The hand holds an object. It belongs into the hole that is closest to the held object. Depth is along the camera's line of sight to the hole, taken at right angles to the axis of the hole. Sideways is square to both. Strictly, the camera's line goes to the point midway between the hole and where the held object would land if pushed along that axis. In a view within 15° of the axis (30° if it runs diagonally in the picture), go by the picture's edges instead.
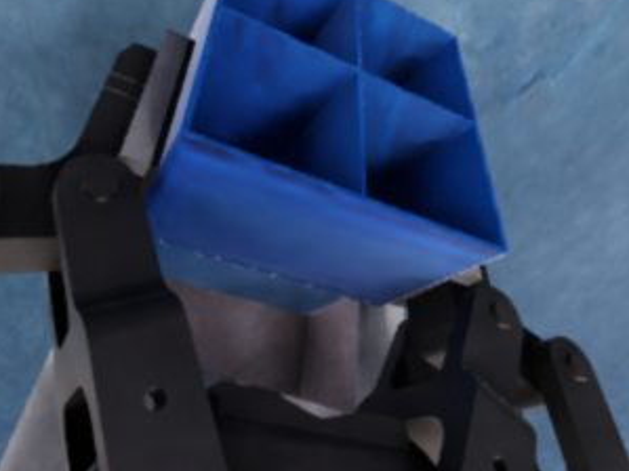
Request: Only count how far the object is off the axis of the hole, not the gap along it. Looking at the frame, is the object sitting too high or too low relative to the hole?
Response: Too high
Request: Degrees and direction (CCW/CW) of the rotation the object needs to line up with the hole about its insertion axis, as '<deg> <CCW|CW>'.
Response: 4 CW
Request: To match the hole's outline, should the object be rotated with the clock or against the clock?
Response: with
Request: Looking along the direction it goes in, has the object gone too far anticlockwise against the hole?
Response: Yes
